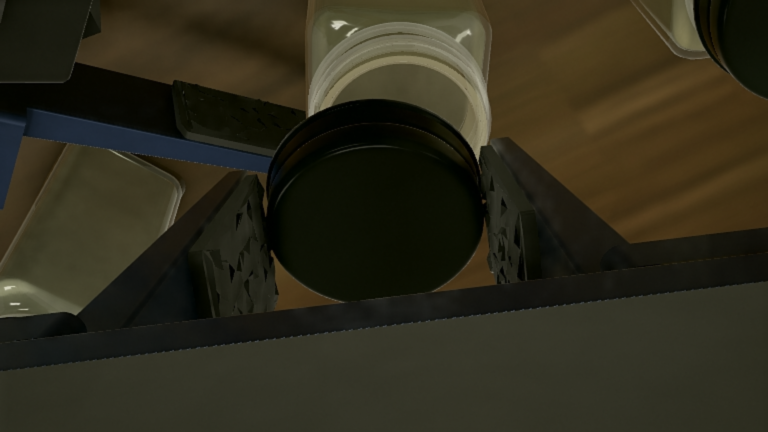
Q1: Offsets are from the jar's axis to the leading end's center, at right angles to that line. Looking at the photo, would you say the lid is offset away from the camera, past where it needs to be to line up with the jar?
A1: Yes
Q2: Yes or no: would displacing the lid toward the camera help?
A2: Yes
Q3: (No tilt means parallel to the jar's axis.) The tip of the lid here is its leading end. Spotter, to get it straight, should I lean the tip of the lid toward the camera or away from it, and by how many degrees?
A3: Away from the camera, 6°
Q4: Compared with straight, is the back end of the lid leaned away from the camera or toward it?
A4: Away from the camera
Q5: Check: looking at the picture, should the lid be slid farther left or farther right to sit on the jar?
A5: Farther right
